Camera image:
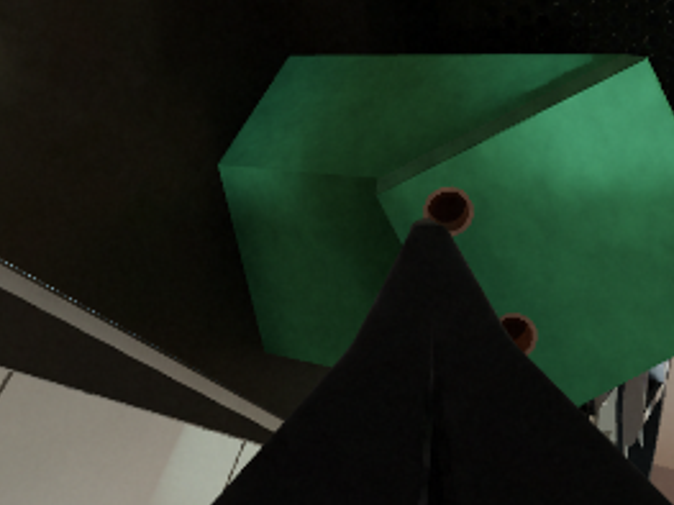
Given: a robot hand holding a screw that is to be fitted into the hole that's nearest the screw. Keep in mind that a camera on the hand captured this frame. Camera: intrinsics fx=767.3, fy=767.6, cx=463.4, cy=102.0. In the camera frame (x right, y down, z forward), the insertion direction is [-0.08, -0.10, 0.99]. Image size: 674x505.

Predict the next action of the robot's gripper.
Swing the screw's rear end 18.4 deg toward the top of the picture, pivoting on its leading end. Move the screw 3.8 mm to the right and 2.1 mm toward the top of the picture. Then slide it straight in.
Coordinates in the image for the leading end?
(425, 229)
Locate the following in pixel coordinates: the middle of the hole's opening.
(448, 211)
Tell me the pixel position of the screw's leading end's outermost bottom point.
(425, 242)
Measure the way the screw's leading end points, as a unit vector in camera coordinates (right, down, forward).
[-0.05, -0.40, 0.91]
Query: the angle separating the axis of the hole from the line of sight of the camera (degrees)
14.0
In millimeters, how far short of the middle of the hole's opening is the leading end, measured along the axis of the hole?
Hard to tell from nearly end-on: about 0 to 11 mm. A look from the side would help.
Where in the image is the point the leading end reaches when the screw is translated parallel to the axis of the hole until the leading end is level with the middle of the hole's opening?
(424, 225)
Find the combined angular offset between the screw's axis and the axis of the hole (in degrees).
18.4
